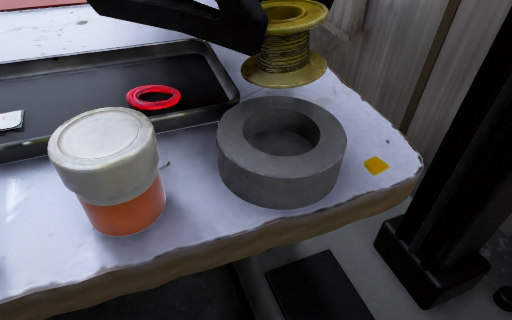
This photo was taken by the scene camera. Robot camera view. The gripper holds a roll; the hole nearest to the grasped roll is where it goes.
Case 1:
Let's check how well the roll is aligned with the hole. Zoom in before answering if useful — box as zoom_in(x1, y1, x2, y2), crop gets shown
zoom_in(160, 0, 400, 240)
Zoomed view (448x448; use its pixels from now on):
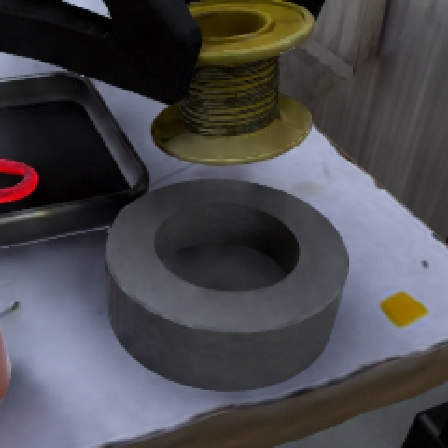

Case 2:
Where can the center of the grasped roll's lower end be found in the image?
(230, 128)

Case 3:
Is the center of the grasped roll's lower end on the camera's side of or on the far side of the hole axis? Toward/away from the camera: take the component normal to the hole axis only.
far side

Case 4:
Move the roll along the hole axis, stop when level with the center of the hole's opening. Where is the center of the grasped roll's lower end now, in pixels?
(219, 236)

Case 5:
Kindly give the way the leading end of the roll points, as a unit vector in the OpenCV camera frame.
[0.10, 0.76, 0.64]

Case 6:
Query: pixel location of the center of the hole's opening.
(226, 243)

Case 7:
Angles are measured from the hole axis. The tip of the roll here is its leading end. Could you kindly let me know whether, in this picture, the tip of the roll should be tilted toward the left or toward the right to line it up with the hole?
The tip should be tilted toward the left.

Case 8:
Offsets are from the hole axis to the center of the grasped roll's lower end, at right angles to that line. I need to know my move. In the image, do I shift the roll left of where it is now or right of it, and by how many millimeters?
Right of it, 1.7 mm

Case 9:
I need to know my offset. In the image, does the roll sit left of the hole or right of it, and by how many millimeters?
Left of it, 1.7 mm
